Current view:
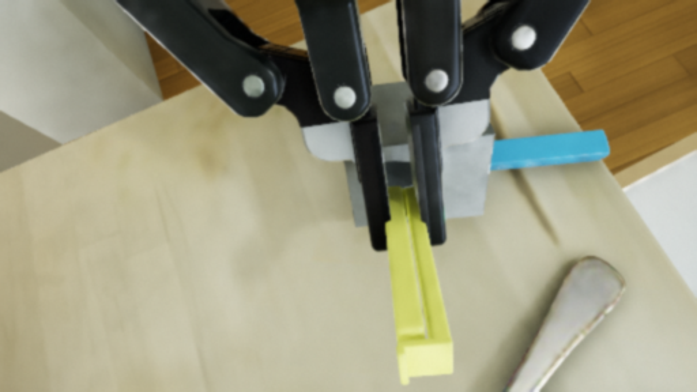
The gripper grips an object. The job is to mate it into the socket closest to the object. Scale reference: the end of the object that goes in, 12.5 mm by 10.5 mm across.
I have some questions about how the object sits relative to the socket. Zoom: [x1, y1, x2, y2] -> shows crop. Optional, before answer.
[250, 90, 550, 390]
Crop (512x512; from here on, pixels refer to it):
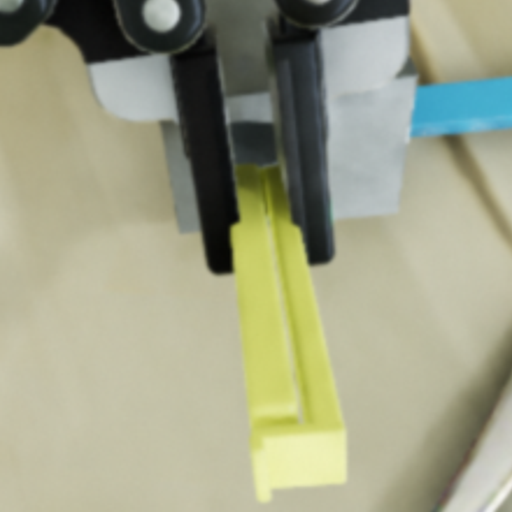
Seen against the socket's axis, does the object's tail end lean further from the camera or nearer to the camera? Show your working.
If it were straight, the object would be seen about 45° from end-on
It's seen about 36° from end-on
Its tail end leans 45 - 36 = 9° nearer to the camera, so its leading end points further from the camera
Answer: nearer
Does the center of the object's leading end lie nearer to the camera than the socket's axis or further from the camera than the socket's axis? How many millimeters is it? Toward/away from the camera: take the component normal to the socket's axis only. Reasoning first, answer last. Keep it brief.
Leading end at x=257, y=185, socket at x=249, y=145
Gap along the axis ≈ 18.9 mm
Pushed straight in, it lands at x=246, y=119
Its miss has a component of 26.4 px nearer to the camera
Scale that way ≈ 3.77 px/mm
Offset = 26.4 / 3.77 = 7.0 mm
Answer: nearer, 7.0 mm
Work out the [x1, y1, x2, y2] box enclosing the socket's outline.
[219, 121, 277, 171]
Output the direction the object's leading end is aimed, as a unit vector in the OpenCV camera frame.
[0.01, -0.58, 0.81]
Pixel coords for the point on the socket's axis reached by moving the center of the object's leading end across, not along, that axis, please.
x=259, y=212
